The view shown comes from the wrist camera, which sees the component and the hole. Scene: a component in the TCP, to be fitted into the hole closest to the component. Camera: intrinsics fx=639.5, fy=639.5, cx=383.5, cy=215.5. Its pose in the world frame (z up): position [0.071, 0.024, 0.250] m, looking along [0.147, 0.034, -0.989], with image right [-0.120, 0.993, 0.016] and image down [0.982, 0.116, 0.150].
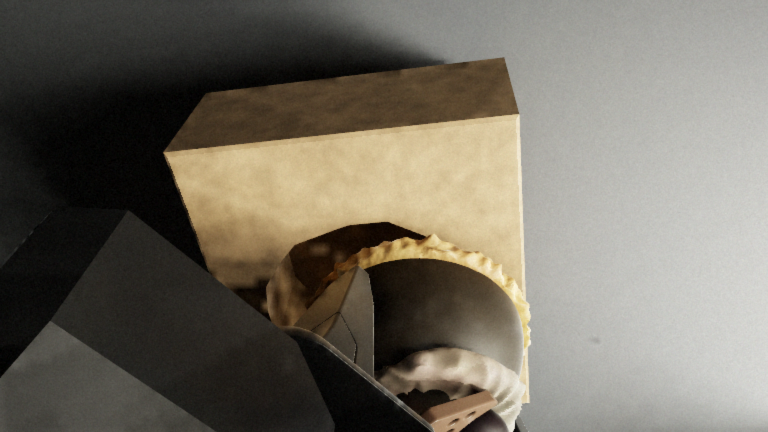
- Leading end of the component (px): (417, 323)
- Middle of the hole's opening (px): (374, 312)
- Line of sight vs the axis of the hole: 43.0 degrees
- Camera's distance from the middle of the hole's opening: 19.5 cm
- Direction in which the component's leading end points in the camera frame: [0.02, -0.54, 0.84]

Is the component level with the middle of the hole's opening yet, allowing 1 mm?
No
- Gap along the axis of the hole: 5.8 mm
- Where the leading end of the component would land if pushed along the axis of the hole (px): (418, 309)

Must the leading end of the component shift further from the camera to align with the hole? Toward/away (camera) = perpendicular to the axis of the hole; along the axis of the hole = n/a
Yes

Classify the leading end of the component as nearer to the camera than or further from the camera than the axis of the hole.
Nearer

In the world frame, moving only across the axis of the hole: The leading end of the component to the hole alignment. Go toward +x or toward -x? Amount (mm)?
3.0 mm +x

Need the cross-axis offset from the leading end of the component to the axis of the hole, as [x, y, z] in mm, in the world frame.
[3.0, -12.6, -1.8]

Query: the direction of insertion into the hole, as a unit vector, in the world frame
[-0.44, 0.02, -0.90]

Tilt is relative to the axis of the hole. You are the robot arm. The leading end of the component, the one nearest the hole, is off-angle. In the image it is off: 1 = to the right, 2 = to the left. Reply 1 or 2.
2

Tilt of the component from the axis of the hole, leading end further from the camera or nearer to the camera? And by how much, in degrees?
1.4 degrees further
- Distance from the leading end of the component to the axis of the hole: 13.1 mm
